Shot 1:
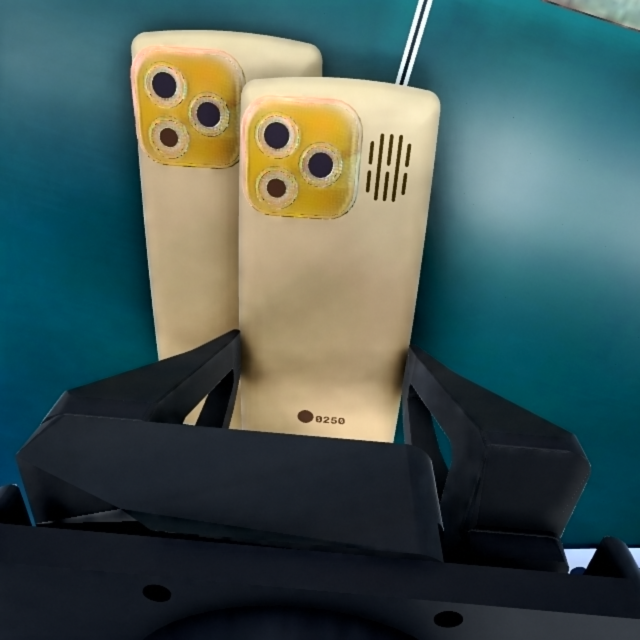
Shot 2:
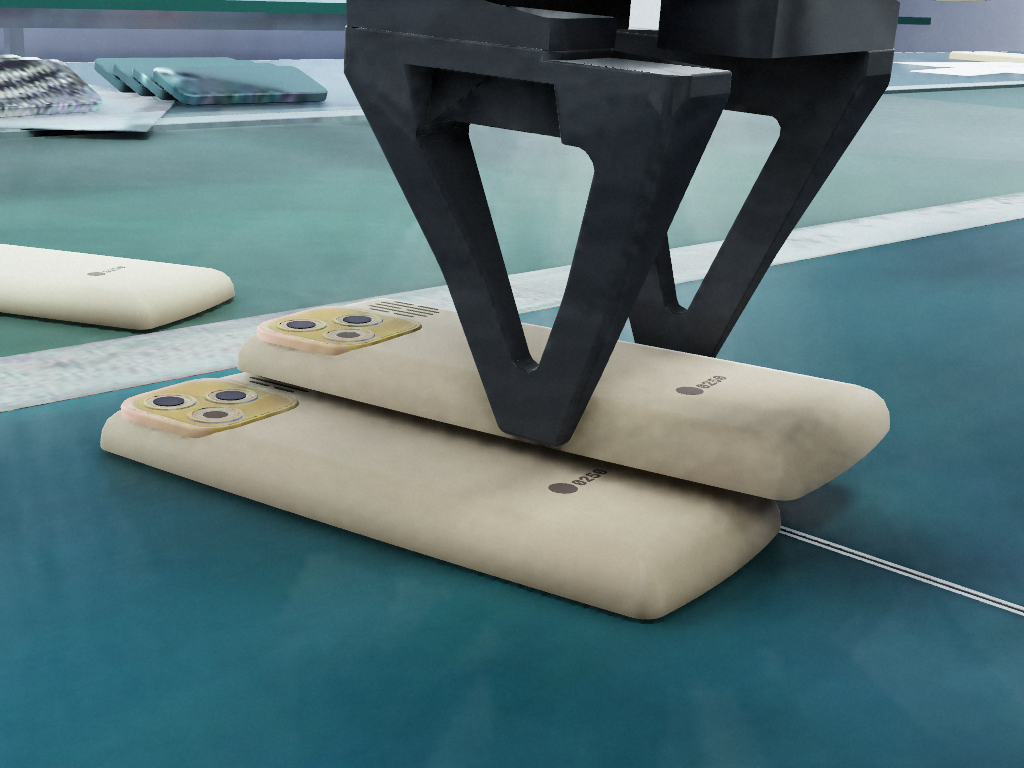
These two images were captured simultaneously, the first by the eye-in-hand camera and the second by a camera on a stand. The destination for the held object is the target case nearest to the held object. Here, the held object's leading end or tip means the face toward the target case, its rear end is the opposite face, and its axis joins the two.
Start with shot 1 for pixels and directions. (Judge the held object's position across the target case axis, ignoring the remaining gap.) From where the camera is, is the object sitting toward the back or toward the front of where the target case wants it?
back

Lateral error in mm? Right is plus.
34 mm
